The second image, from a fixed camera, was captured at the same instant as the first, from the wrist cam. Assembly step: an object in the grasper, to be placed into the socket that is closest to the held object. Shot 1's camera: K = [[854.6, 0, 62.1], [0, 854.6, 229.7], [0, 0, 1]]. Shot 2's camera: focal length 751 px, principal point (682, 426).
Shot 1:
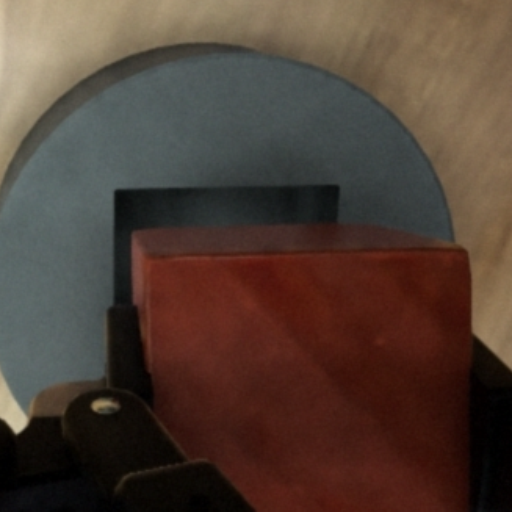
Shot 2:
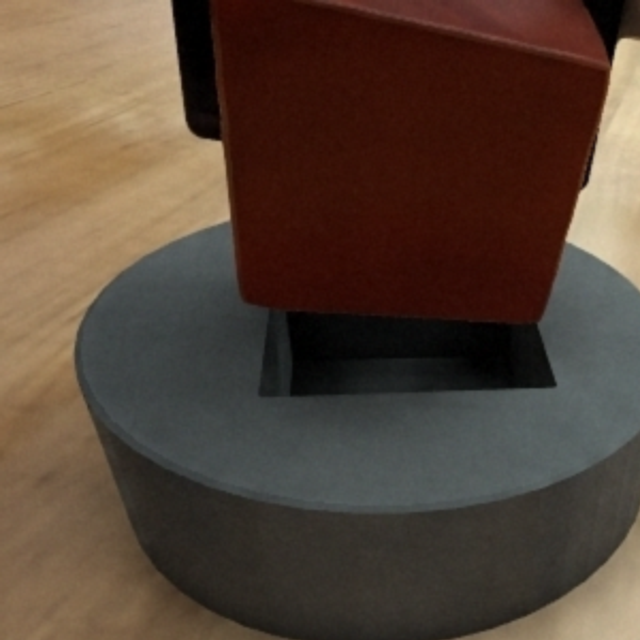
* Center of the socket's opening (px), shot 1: (223, 294)
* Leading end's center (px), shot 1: (250, 341)
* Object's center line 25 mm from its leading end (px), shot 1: (273, 371)
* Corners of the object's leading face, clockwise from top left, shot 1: (130, 228), (368, 220), (369, 453), (136, 457)
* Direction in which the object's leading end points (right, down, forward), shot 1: [0.05, -0.09, 0.99]
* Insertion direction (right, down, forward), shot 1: [-0.05, -0.27, 0.96]
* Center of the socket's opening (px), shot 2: (409, 316)
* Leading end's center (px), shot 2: (393, 231)
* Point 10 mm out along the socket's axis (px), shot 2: (407, 272)
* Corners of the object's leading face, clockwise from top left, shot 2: (251, 138), (503, 174), (542, 327), (238, 311)
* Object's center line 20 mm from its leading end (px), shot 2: (402, 137)
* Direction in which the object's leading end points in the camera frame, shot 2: [-0.34, 0.64, 0.69]
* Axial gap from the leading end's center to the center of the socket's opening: 16 mm
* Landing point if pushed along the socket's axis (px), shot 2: (397, 304)
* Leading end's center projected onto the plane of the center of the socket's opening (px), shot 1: (231, 312)

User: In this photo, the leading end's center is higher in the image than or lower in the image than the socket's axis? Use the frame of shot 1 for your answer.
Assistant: Lower

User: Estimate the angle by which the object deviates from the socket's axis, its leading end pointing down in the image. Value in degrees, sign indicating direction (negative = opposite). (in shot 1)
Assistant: +11

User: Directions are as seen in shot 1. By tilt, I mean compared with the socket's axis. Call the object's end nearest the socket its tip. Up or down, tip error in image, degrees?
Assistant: Down 11°

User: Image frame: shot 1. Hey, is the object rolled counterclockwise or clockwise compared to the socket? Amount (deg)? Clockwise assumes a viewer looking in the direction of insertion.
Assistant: 1° counterclockwise
